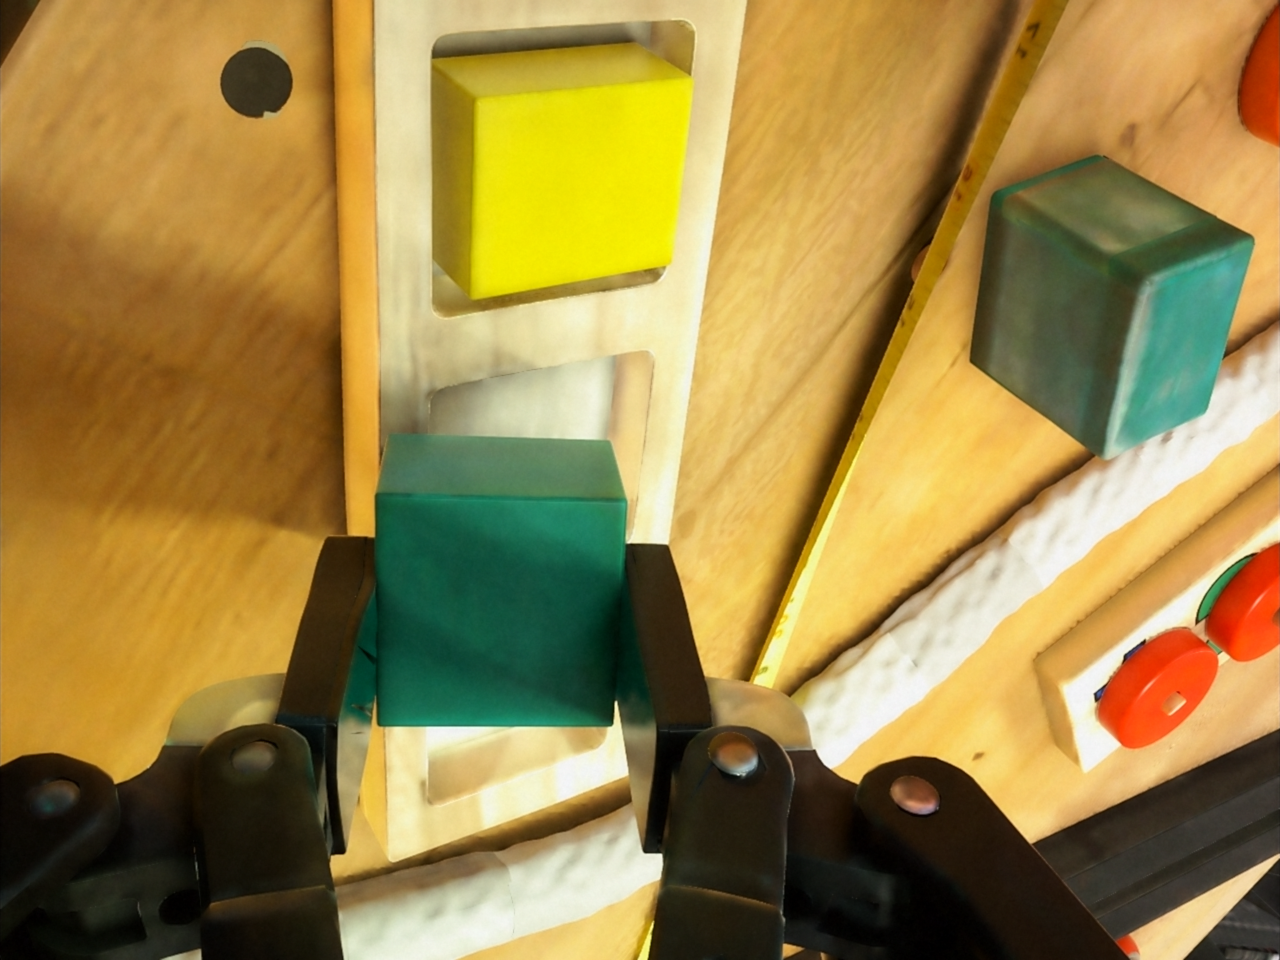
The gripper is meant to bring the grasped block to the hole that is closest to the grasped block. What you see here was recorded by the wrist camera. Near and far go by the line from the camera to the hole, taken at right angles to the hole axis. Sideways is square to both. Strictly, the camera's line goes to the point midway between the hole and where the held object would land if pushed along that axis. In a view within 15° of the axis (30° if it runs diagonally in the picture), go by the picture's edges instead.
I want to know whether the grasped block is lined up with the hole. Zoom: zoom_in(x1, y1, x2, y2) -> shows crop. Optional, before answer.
zoom_in(60, 130, 760, 830)
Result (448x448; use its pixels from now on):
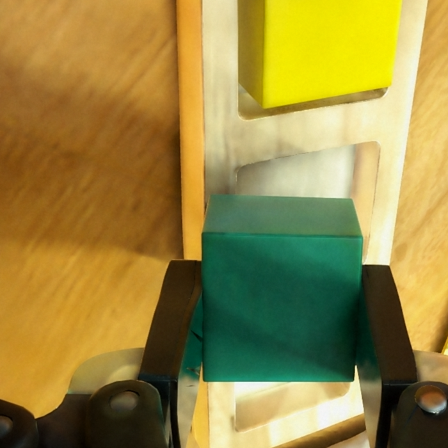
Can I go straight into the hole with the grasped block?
No. Swing the grasped block's back end 12° to the right and 26° further from the camera, pivoting on its leading end. Roll it 2° anticlockwise, as seen from its back end. Move the grasped block 11.5 mm to the right and 6.7 mm further from the camera. Then guide it straight in.
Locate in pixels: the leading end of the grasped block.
[280, 264]
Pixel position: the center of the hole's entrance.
[307, 220]
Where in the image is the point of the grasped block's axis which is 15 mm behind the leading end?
[281, 293]
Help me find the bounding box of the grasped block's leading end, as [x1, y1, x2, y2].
[209, 193, 354, 330]
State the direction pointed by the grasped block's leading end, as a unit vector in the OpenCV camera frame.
[-0.11, -0.36, 0.93]
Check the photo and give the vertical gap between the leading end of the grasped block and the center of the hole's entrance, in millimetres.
13.3 mm
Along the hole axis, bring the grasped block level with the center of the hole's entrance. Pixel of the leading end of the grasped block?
[257, 233]
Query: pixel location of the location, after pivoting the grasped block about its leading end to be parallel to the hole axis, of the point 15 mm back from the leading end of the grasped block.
[309, 304]
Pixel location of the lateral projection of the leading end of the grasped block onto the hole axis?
[331, 250]
